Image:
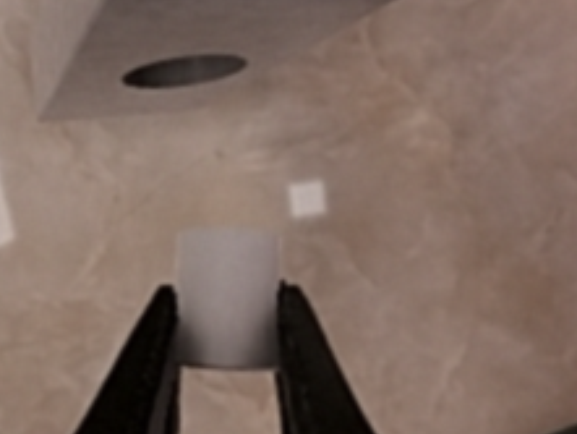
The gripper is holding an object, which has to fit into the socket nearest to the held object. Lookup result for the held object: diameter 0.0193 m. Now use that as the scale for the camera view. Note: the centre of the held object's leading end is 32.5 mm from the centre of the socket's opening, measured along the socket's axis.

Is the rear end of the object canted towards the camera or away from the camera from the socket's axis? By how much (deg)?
13° towards

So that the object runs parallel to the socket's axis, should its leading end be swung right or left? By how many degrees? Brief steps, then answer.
Leading end at [229, 237]
20 mm back along its center line: [225, 355]
If it were straight, that would be at [246, 350]
The difference has a component of 20.8 px left
At about 5.67 px/mm, that's 20.8 / 5.67 = 3.7 mm
Its rear end leans asin(3.7 / 20) = 11° that way, so its leading end points right
=> 11° left

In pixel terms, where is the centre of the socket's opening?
[184, 73]

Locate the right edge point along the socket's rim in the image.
[247, 63]

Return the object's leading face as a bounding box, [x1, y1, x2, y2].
[177, 227, 281, 245]

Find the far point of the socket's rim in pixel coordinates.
[187, 86]

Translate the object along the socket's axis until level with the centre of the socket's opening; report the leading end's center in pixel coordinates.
[204, 69]
